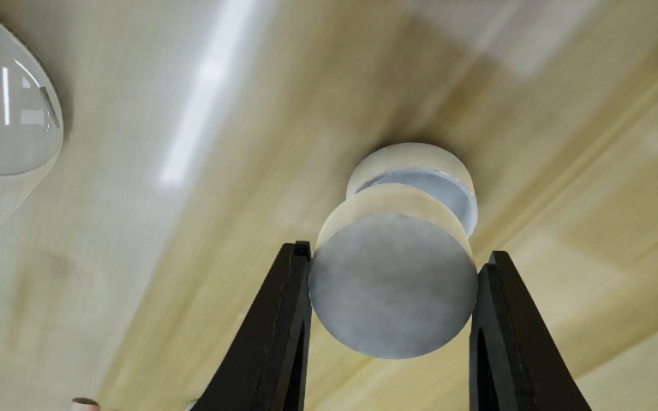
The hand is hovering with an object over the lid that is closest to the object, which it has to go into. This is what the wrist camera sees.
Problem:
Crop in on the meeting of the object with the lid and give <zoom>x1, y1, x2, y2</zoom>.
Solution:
<zoom>220, 110, 490, 380</zoom>
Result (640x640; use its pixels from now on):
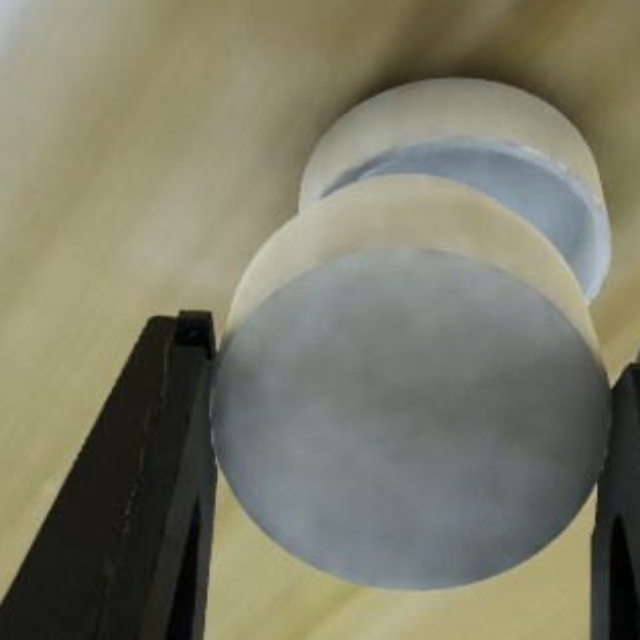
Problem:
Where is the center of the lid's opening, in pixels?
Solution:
(451, 261)
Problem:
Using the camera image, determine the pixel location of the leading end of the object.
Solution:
(406, 308)
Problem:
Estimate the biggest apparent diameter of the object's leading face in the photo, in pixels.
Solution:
288 px
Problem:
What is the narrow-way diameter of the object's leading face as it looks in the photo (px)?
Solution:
257 px
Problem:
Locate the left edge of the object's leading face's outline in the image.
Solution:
(264, 314)
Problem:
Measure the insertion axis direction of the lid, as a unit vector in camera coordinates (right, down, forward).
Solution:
[0.06, -0.66, 0.75]
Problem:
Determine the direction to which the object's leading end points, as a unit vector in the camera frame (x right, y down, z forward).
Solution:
[0.11, -0.37, 0.92]
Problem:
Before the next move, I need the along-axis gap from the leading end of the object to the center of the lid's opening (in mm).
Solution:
10.1 mm
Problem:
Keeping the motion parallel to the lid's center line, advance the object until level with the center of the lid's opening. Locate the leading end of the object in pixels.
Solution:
(404, 241)
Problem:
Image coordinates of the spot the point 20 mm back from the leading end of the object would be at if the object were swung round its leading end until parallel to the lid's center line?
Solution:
(411, 467)
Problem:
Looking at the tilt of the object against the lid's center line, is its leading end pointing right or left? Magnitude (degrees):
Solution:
0°
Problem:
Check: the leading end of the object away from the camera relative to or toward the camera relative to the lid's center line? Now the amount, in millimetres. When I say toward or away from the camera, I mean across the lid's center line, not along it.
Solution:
Toward, 3.2 mm
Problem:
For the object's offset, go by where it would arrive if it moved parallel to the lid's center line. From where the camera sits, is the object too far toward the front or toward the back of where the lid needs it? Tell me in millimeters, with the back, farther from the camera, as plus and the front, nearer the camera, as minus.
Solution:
-3.2 mm
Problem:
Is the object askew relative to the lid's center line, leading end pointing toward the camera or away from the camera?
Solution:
Away
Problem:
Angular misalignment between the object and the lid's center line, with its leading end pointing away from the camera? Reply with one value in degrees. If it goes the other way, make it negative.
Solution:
20
